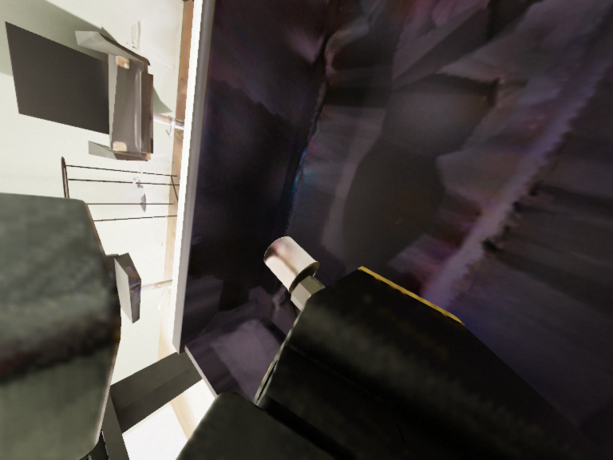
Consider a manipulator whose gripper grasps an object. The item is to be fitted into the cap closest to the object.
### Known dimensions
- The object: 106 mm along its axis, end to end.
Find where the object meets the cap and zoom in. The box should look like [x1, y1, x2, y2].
[260, 240, 360, 340]
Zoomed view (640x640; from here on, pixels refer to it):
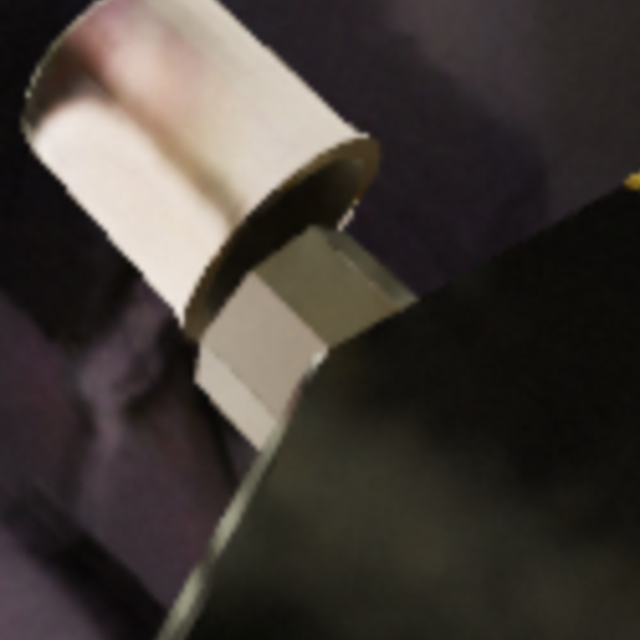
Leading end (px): (271, 303)
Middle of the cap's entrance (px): (286, 239)
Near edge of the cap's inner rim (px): (263, 211)
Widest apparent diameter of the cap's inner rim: 218 px
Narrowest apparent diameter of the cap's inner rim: 65 px
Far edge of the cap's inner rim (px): (305, 262)
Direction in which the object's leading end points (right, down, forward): [-0.68, -0.52, 0.51]
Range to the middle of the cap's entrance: 11.3 cm
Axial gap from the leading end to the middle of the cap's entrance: 3.5 mm
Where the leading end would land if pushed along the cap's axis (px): (243, 274)
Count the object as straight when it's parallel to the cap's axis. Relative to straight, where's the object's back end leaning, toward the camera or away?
It's leaning toward the camera.
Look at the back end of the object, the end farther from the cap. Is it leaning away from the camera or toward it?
Toward it
